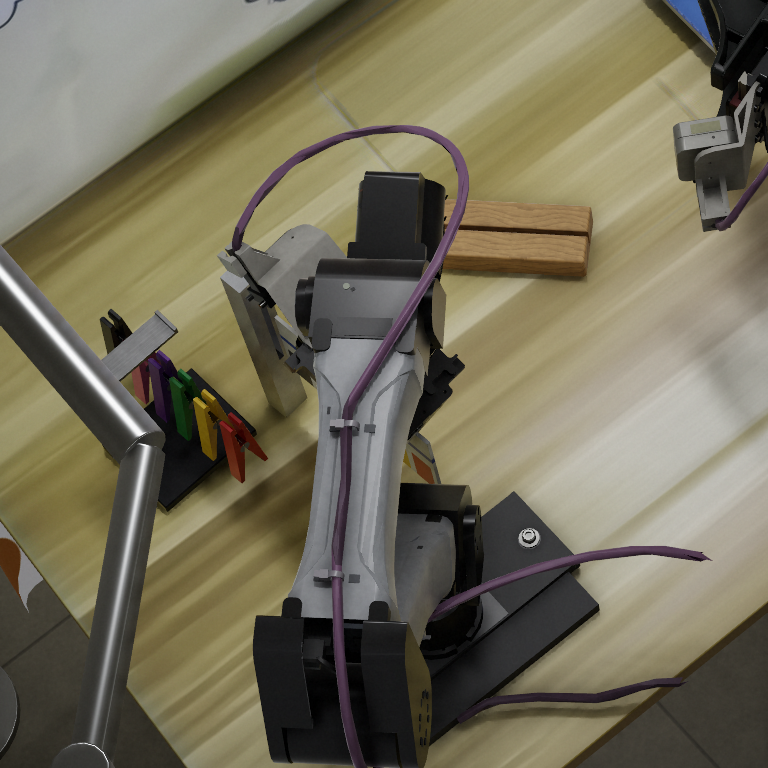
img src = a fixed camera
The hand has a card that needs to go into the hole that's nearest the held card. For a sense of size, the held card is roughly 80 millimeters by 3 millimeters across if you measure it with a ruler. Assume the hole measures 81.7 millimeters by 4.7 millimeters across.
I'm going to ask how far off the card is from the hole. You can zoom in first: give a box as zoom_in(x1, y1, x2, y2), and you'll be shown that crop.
zoom_in(210, 250, 500, 540)
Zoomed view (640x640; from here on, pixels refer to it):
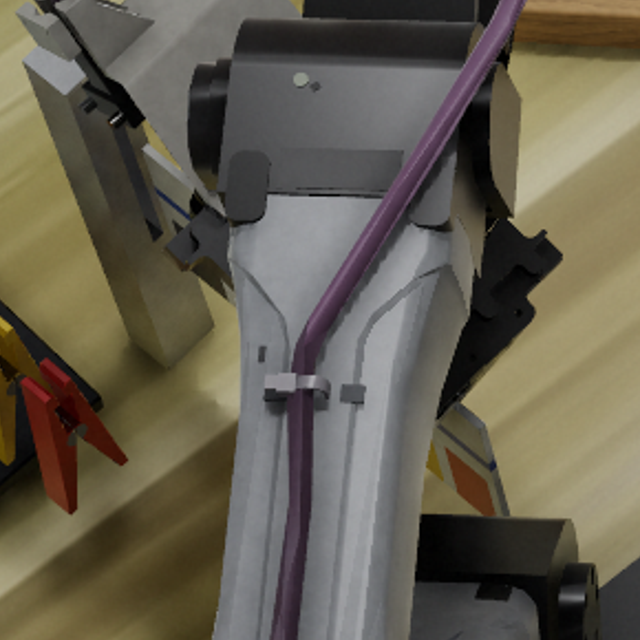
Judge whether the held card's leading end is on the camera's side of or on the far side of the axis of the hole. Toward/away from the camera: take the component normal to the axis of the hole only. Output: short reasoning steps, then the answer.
Leading end at (164, 203), hole at (137, 179)
Gap along the axis ≈ 6.1 mm
Pushed straight in, it lands at (151, 192)
Its miss has a component of 19.2 px away from the camera
Scale that way ≈ 1.38 px/mm
Offset = 19.2 / 1.38 = 13.9 mm
Answer: Far side
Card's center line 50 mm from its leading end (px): (271, 293)
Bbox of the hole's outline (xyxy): [109, 114, 163, 243]
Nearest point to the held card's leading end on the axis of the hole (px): (150, 190)
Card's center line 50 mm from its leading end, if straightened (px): (271, 291)
